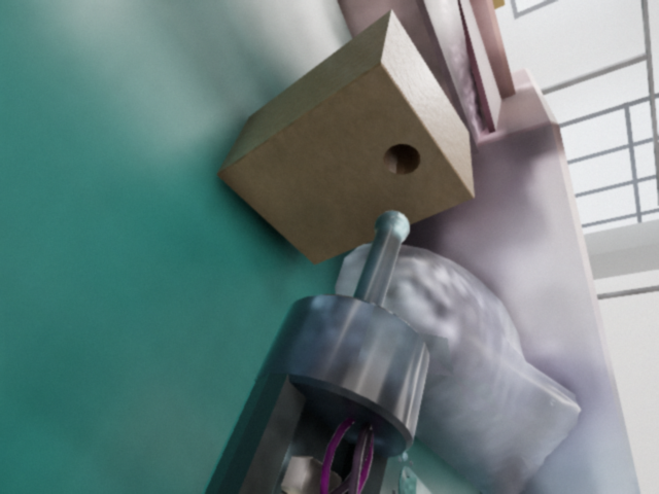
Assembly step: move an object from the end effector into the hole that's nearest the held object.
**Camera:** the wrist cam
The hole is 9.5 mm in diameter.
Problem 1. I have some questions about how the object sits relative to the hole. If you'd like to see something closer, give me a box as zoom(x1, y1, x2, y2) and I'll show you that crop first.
zoom(300, 70, 520, 290)
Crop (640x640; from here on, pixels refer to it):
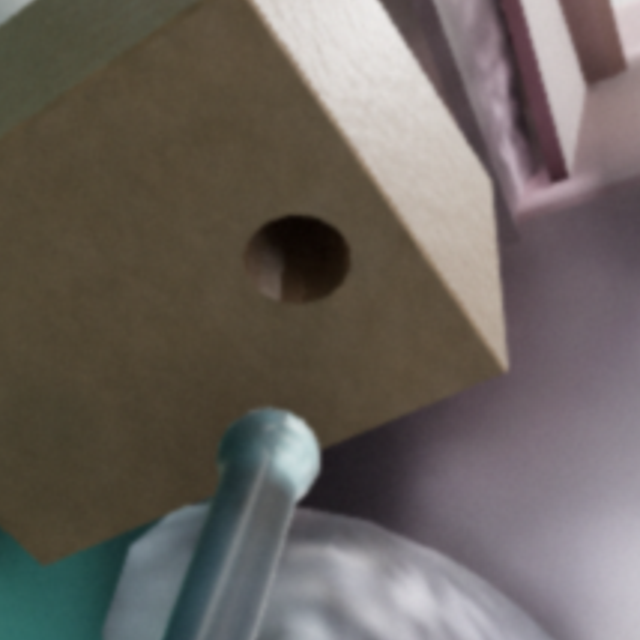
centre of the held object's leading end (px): (278, 425)
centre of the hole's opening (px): (296, 260)
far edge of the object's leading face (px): (276, 454)
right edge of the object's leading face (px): (319, 433)
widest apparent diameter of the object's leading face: 80 px
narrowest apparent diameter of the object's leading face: 57 px
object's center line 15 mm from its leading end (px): (231, 568)
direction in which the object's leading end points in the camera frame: [0.32, -0.72, 0.62]
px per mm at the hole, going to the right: 11.4
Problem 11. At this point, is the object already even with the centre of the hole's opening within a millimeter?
no
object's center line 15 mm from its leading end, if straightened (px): (264, 569)
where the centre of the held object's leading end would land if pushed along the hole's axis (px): (294, 268)
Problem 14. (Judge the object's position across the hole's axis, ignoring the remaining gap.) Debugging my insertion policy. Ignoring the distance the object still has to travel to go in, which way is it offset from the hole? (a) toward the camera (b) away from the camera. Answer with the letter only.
b
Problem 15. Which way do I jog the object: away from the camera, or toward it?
toward
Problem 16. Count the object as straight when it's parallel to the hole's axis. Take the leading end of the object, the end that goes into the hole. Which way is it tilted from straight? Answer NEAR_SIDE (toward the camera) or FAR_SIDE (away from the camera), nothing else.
NEAR_SIDE
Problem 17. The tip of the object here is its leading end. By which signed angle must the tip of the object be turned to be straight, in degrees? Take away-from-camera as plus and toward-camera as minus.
+2°
